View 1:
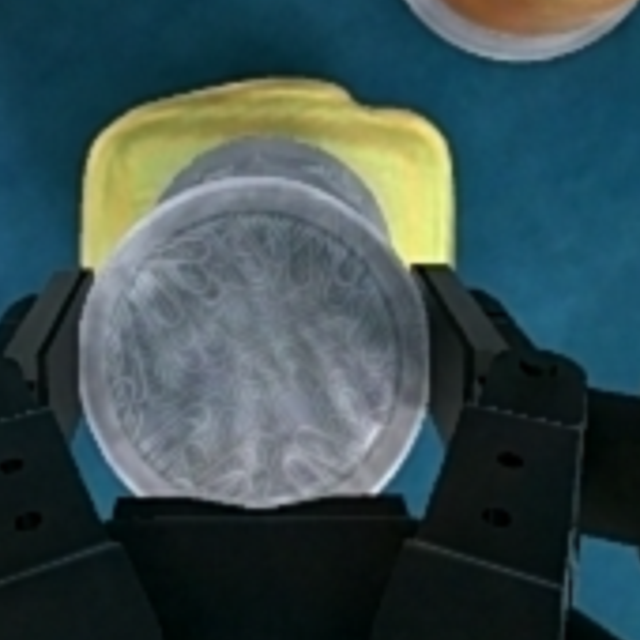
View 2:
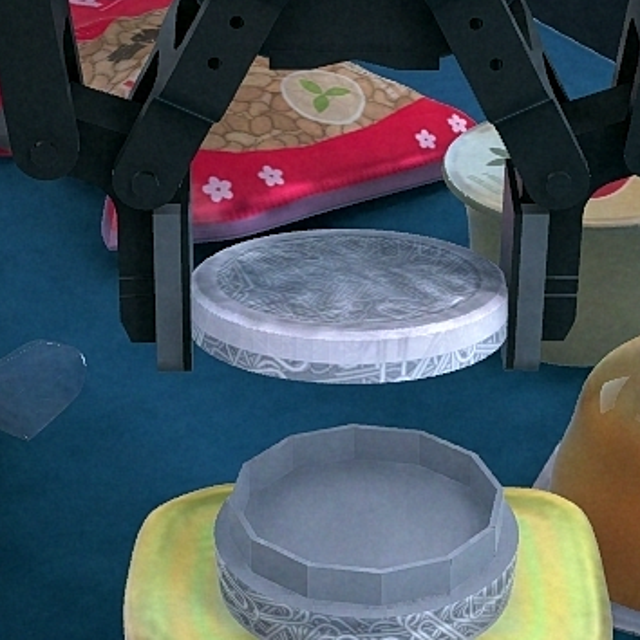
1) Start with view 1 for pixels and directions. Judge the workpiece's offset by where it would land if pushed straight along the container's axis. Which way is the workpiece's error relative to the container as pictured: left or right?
Left
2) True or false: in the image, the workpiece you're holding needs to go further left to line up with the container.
False
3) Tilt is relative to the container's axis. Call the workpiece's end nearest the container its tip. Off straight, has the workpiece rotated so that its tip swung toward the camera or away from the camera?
Away from the camera
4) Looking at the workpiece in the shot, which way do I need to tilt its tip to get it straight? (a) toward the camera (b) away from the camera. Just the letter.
a
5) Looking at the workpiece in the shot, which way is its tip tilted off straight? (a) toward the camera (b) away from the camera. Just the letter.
b
